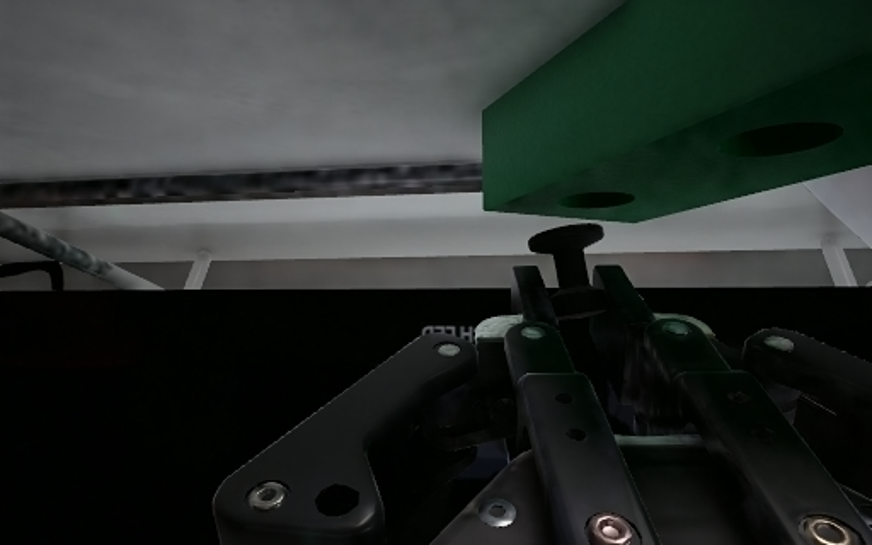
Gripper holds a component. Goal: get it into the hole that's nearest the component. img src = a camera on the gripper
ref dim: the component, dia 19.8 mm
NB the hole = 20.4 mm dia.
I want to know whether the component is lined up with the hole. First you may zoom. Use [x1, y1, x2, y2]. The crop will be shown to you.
[450, 120, 680, 350]
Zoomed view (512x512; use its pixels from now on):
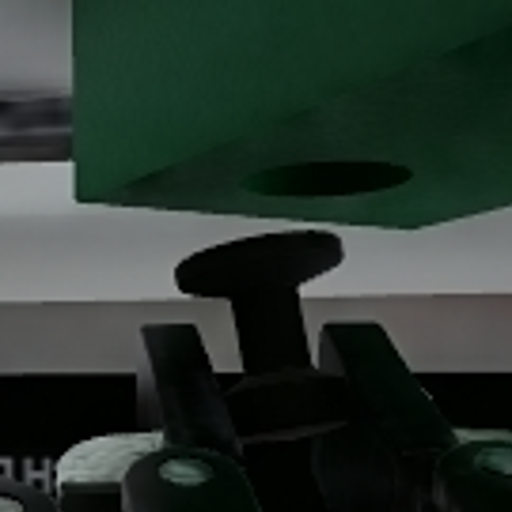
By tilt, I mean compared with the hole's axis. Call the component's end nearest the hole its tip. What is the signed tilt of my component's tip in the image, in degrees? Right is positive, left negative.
-9°
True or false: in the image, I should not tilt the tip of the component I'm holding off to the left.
True
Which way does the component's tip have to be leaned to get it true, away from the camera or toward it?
Toward
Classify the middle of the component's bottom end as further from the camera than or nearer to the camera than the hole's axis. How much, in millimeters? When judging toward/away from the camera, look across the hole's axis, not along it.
5 mm nearer
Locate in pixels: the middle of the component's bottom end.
(255, 251)
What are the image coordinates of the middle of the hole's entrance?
(324, 180)
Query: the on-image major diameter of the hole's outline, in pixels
173
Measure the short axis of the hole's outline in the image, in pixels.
35
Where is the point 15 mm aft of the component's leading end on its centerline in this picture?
(278, 373)
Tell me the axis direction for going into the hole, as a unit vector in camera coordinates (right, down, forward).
[0.00, -1.00, 0.10]
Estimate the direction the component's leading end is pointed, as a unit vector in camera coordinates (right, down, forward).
[-0.14, -0.97, 0.17]
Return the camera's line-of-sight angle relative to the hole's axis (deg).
78
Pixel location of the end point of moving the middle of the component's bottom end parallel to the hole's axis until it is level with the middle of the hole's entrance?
(254, 175)
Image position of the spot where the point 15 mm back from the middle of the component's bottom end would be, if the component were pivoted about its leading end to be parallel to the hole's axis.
(258, 375)
